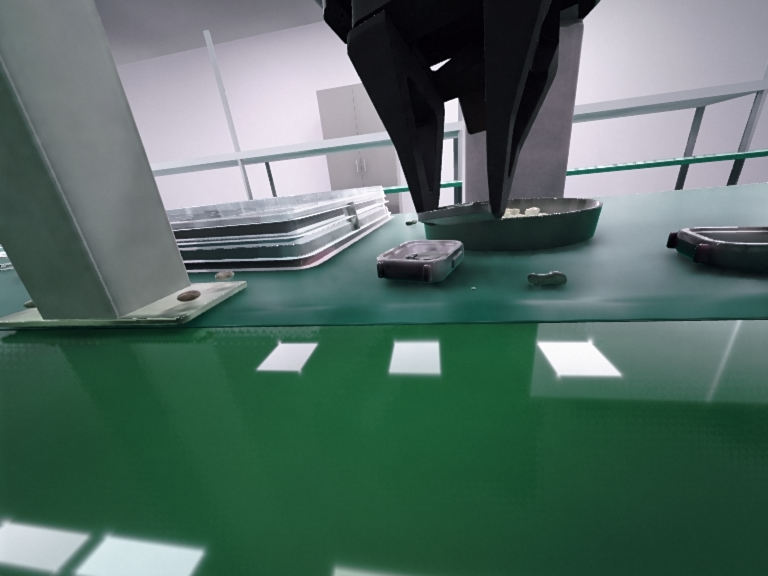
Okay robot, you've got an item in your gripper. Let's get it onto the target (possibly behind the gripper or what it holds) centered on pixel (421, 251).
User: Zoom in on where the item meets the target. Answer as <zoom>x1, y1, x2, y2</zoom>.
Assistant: <zoom>310, 100, 620, 410</zoom>
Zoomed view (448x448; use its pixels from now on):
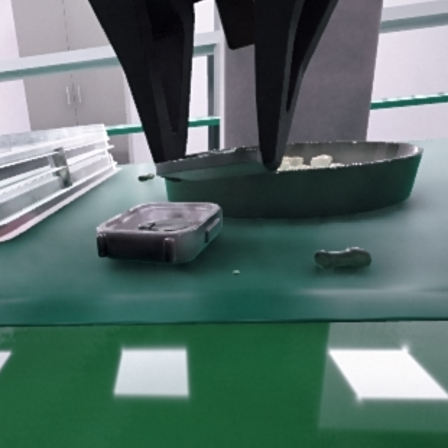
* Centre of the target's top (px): [161, 219]
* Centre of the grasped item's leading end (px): [219, 173]
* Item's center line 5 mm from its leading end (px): [219, 156]
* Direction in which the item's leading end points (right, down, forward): [0.07, 0.99, 0.12]
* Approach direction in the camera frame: [0.10, 0.93, 0.35]
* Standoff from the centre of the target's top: 15.5 mm
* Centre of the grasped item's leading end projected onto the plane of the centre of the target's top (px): [219, 221]

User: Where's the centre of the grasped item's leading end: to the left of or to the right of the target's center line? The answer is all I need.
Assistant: Right

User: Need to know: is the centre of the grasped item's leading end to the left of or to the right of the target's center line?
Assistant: Right

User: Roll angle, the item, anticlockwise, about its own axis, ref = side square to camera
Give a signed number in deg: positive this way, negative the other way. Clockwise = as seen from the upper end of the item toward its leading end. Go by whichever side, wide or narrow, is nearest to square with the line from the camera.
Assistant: -16

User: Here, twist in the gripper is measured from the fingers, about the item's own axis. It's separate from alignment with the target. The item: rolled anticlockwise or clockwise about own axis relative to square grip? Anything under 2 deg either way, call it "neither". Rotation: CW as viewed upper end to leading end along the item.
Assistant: neither

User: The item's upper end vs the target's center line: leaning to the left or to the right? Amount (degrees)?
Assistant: Left, 1 deg

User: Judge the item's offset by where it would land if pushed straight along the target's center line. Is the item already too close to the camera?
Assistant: Yes

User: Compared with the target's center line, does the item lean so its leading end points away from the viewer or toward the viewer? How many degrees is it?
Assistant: Toward, 14 deg

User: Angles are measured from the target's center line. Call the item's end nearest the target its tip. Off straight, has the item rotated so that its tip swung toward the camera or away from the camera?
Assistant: Toward the camera
